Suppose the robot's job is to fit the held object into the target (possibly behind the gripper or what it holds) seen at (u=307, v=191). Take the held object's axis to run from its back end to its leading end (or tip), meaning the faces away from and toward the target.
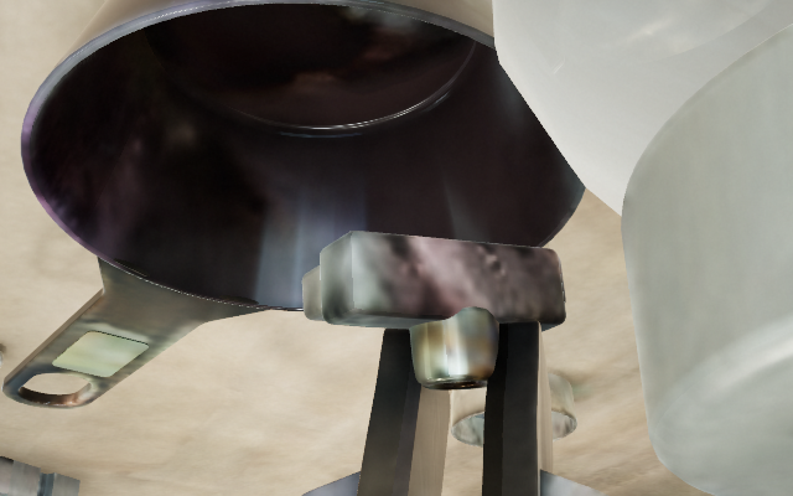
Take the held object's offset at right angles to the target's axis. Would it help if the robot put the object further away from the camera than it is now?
Yes
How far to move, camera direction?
1 mm away from the camera.
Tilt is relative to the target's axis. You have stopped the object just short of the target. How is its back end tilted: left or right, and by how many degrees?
Right, 3.9°
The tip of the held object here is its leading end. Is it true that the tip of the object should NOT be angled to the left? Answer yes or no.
yes
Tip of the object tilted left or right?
Left
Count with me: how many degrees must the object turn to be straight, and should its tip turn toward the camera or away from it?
13.6 degrees, away from the camera.
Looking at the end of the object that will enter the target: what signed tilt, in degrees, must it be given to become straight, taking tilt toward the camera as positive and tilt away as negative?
-13.6°
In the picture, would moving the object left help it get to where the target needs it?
Yes
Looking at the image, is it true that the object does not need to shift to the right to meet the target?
Yes
